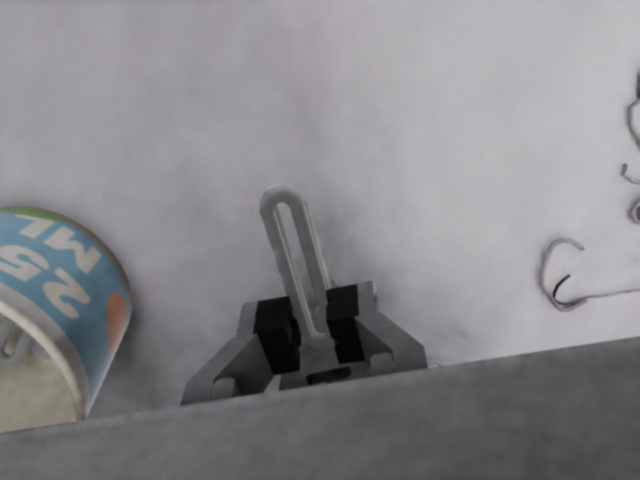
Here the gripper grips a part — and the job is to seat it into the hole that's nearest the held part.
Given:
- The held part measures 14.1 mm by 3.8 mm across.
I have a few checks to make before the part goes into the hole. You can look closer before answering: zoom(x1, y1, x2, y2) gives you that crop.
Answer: zoom(220, 220, 450, 450)
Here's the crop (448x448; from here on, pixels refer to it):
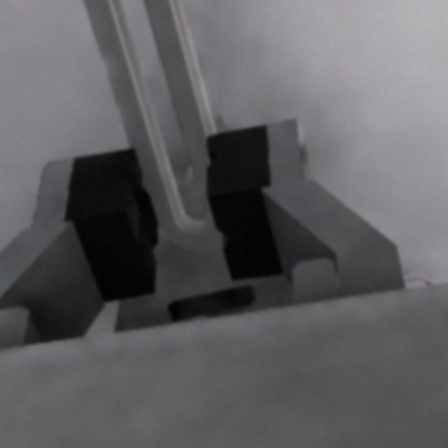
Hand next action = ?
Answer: Tilt the part's back end 3 degrees left and 5 degrees away from the camera, pivoting on its leading end. Roll it 10 degrees counterclockwise, as seen from its back end. Shift the part 2.2 mm left and 4.6 mm towards the camera. Then push it straight in.
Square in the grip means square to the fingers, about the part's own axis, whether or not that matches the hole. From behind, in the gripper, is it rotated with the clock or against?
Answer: with
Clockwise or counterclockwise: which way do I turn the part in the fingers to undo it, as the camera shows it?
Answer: counterclockwise
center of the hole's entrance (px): (210, 303)
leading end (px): (204, 247)
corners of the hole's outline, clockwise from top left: (167, 302), (255, 283), (255, 304), (165, 323)
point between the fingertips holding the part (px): (182, 165)
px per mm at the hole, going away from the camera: 3.7
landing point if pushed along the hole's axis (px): (217, 282)
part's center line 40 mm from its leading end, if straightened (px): (129, 44)
